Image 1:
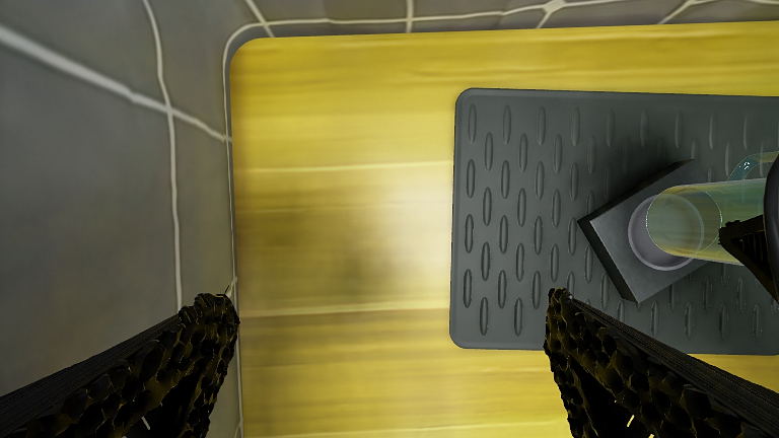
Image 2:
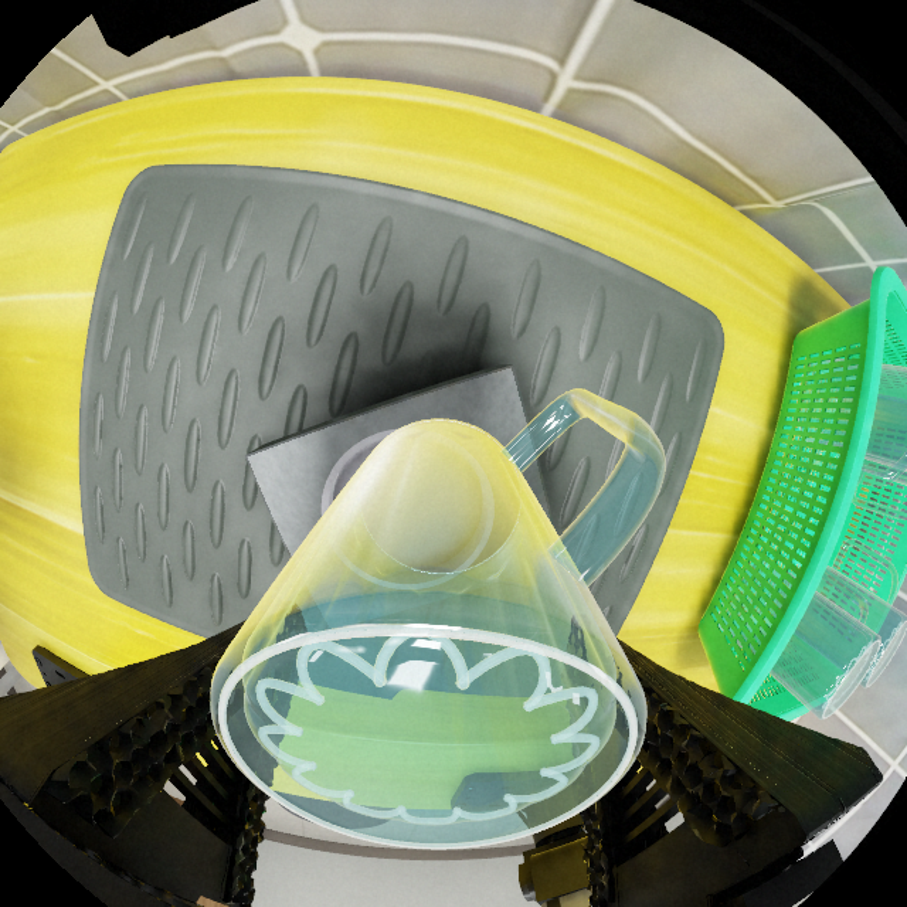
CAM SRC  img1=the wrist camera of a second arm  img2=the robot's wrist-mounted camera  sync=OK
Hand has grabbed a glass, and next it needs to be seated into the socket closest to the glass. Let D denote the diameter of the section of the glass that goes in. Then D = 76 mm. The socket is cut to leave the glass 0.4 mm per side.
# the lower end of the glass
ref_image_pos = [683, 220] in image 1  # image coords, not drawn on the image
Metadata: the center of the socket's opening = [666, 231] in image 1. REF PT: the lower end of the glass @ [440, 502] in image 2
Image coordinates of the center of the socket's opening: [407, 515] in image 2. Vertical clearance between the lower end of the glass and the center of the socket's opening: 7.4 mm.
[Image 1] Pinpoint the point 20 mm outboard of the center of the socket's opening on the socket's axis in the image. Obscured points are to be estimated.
[682, 232]

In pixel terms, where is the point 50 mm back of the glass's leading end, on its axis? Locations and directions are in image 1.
[725, 222]

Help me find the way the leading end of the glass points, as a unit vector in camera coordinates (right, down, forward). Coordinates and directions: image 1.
[0.09, -0.02, 1.00]

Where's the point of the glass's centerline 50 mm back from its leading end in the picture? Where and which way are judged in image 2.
[437, 552]

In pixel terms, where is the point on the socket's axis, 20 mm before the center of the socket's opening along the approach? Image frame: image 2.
[408, 532]

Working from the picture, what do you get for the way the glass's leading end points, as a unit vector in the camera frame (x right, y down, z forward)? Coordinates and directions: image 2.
[-0.01, -0.22, 0.98]

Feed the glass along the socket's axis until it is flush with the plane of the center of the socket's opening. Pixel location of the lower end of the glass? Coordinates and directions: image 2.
[438, 496]

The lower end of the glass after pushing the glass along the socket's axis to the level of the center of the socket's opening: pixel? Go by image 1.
[677, 220]

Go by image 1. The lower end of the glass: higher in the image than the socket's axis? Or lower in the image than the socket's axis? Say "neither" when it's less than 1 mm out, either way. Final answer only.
Higher

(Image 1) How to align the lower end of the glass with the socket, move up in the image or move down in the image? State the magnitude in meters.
Down, 0.013 m

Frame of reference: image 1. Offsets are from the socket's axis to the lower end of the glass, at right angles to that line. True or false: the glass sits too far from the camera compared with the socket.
True

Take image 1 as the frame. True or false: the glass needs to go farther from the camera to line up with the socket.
False

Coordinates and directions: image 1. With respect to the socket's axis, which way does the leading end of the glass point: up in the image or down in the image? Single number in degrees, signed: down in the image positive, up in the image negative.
-1

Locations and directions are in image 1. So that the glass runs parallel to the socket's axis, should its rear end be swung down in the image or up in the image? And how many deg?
Up, 1°

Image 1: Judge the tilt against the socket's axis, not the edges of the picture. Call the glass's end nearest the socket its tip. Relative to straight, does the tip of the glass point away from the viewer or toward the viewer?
away

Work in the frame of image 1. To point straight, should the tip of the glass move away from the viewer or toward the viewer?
toward

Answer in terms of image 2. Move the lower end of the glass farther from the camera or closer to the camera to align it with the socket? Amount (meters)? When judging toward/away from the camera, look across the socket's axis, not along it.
Farther, 0.008 m
